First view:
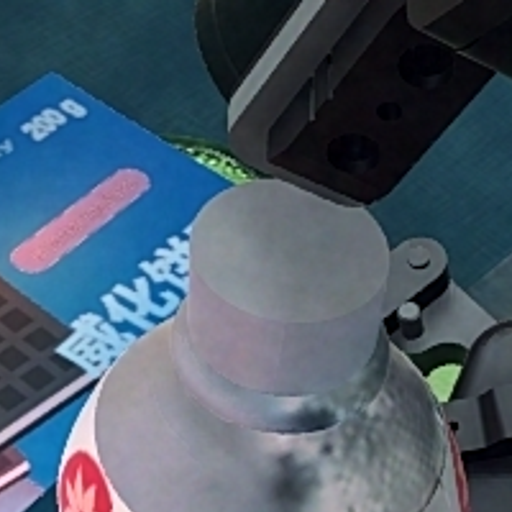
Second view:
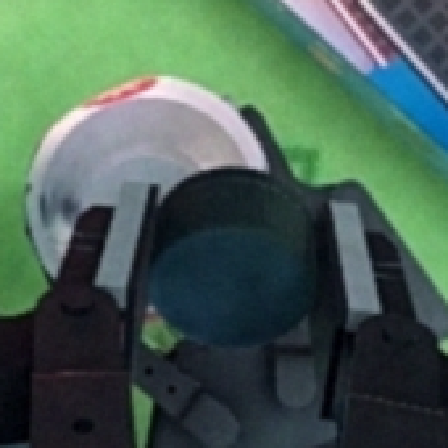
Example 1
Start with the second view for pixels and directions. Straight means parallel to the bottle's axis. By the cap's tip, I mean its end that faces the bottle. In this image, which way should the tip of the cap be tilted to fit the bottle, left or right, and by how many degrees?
Left, 5.6 degrees
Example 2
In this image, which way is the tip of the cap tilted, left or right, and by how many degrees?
Right, 5.6 degrees
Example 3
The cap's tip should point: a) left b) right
a
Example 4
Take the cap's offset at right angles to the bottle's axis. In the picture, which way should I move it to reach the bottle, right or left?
left
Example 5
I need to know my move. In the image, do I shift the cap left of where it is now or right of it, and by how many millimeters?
Left of it, 17 mm
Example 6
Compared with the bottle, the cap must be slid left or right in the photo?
Left
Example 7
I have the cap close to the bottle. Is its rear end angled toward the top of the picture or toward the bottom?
Bottom
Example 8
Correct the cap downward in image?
No
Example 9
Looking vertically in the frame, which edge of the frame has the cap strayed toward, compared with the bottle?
The bottom edge
